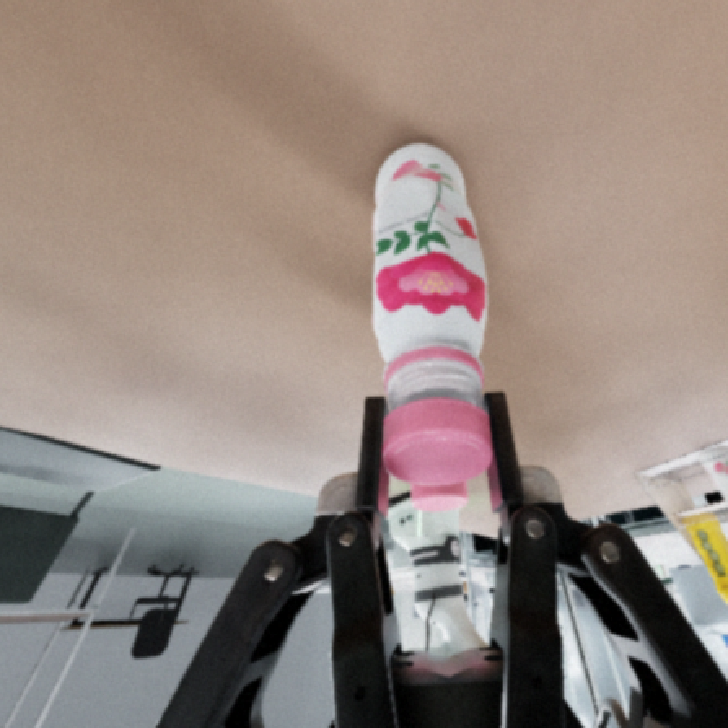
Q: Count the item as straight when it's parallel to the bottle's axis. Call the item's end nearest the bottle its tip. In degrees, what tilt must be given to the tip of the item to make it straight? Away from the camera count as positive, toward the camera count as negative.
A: -6°
